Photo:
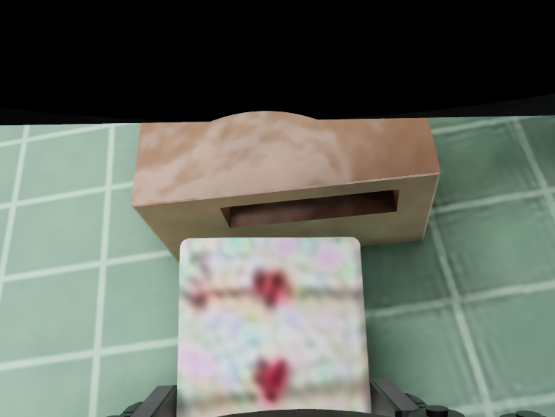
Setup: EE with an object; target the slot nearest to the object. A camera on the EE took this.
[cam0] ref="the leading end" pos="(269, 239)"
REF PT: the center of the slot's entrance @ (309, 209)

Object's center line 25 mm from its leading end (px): (271, 316)
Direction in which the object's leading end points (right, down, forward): [-0.03, -0.97, 0.24]
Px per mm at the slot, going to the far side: 1.4
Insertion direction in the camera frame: [-0.04, -0.87, 0.49]
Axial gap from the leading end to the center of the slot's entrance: 13.5 mm
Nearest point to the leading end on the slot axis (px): (312, 244)
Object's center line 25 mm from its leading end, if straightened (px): (271, 313)
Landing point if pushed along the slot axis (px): (268, 204)
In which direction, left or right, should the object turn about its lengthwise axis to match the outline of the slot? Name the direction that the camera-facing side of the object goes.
Left
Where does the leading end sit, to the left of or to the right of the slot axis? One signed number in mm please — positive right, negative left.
-14.4
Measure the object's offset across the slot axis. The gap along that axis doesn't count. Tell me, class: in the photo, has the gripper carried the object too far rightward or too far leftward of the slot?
It has carried it too far leftward.
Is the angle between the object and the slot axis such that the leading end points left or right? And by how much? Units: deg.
1° right
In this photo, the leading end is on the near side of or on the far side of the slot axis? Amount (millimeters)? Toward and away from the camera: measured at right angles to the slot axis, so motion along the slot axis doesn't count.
5.4 mm to the near side
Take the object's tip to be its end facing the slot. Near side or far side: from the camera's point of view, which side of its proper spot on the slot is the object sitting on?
Near side
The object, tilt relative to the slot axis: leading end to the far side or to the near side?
Near side
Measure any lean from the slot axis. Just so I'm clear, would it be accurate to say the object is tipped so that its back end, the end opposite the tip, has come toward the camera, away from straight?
No
